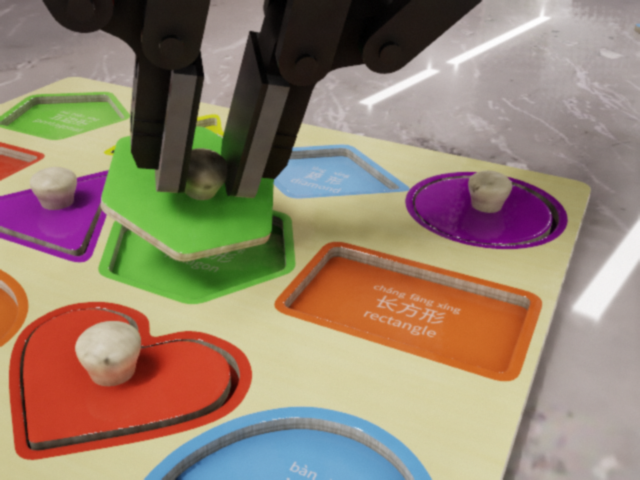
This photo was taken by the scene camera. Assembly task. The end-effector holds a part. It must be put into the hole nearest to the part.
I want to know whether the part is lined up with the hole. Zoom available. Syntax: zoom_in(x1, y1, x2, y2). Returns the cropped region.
zoom_in(50, 0, 370, 320)
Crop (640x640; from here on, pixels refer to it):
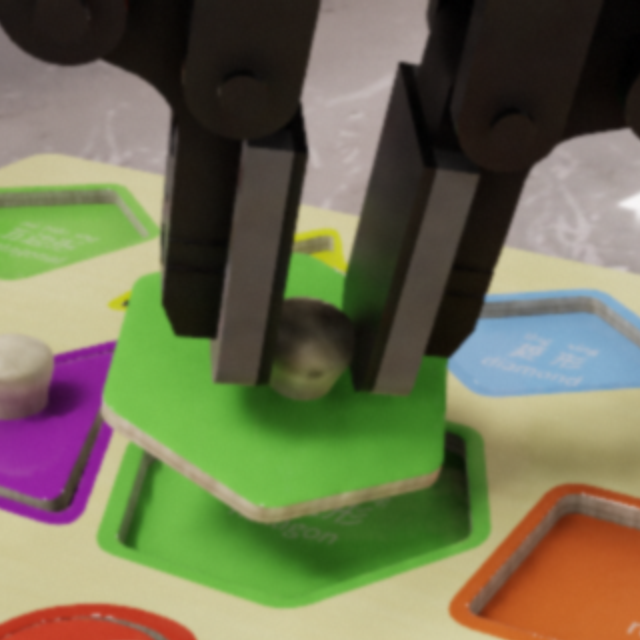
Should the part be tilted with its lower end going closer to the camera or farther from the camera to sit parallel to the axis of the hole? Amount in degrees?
18° closer
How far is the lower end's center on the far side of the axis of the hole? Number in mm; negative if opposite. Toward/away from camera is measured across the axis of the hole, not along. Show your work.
Lower end at x=283, y=387, hole at x=302, y=484
Gap along the axis ≈ 13.8 mm
Pushed straight in, it lands at x=289, y=473
Its miss has a component of 12.1 px farther from the camera
Scale that way ≈ 3.67 px/mm
Offset = 12.1 / 3.67 = 3.3 mm
Final answer: 3.3
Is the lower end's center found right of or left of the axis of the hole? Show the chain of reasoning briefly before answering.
Lower end at x=283, y=387, hole at x=302, y=484
Gap along the axis ≈ 13.8 mm
Pushed straight in, it lands at x=289, y=473
Its miss has a component of 11.5 px left
Scale that way ≈ 7.18 px/mm
Offset = 11.5 / 7.18 = 1.6 mm
Final answer: left
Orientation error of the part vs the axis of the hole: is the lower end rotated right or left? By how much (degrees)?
12° left
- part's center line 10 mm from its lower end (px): x=294, y=334
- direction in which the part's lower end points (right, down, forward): [-0.28, 0.65, 0.71]
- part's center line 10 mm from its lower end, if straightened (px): x=278, y=321
